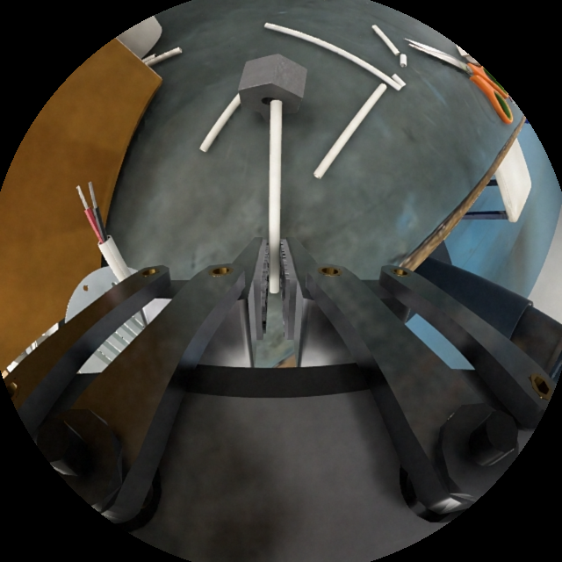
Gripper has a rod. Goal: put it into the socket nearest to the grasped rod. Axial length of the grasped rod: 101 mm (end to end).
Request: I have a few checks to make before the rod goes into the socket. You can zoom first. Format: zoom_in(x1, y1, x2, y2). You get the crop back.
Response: zoom_in(220, 70, 320, 170)
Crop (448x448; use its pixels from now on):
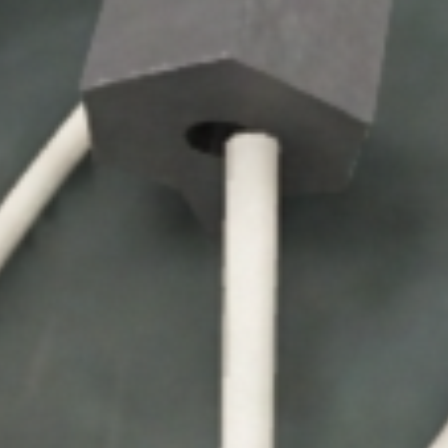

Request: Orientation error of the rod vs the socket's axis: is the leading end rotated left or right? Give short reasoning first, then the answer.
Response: Leading end at (252, 143)
30 mm back along its center line: (248, 390)
If it were straight, that would be at (210, 380)
The difference has a component of 39.6 px right
At about 9.77 px/mm, that's 39.6 / 9.77 = 4.1 mm
Its rear end leans asin(4.1 / 30) = 8° that way, so its leading end points left
Final answer: Left

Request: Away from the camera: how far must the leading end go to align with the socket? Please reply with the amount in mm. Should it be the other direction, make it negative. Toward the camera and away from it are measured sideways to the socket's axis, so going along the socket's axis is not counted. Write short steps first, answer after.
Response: Leading end at (252, 143), socket at (221, 139)
Gap along the axis ≈ 2.0 mm
Pushed straight in, it lands at (255, 129)
Its miss has a component of 14.5 px towards the camera
Scale that way ≈ 4.33 px/mm
Offset = 14.5 / 4.33 = 3.3 mm
Final answer: 3.3

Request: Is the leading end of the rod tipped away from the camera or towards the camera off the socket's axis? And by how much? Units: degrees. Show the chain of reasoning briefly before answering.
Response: If it were straight, the rod would be seen about 58° from end-on
It's seen about 65° from end-on
Its rear end leans 65 - 58 = 7° away from the camera, so its leading end points towards the camera
Final answer: 7° towards

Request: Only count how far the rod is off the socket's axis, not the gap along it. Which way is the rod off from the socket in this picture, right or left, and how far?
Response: Right, 3.4 mm

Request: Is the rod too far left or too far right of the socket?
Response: right

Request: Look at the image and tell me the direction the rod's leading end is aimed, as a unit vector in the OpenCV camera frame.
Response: [0.02, -0.90, -0.43]
